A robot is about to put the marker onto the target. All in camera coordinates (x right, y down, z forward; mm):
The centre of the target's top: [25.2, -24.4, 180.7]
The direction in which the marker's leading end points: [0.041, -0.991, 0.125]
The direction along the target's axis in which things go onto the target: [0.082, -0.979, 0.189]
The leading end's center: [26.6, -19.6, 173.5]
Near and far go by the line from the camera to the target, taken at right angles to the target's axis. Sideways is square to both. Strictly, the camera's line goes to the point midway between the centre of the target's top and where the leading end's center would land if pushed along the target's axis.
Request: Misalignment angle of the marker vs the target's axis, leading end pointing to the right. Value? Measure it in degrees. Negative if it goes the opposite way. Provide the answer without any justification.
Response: -2

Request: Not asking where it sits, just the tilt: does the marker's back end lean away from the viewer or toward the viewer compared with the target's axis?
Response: Away

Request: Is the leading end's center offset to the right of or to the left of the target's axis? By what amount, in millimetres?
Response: Right, 2.7 mm

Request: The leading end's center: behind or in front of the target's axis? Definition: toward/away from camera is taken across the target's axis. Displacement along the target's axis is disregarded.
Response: In front
